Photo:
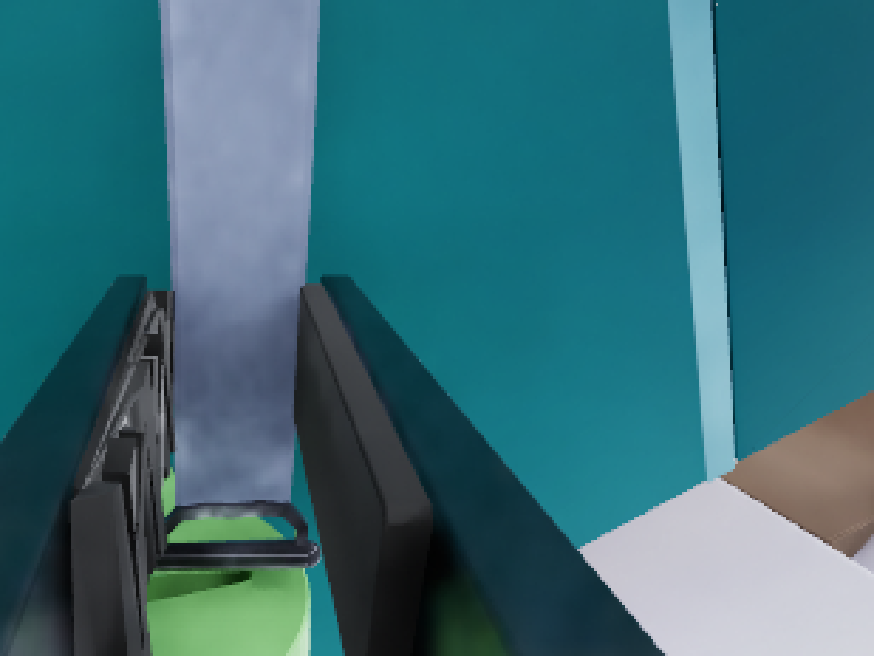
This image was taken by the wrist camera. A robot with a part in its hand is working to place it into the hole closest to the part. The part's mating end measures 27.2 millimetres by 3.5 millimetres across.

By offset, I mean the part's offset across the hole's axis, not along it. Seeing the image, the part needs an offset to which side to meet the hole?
The left
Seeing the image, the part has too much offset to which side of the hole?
The right
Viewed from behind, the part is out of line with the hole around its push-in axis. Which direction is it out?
Clockwise
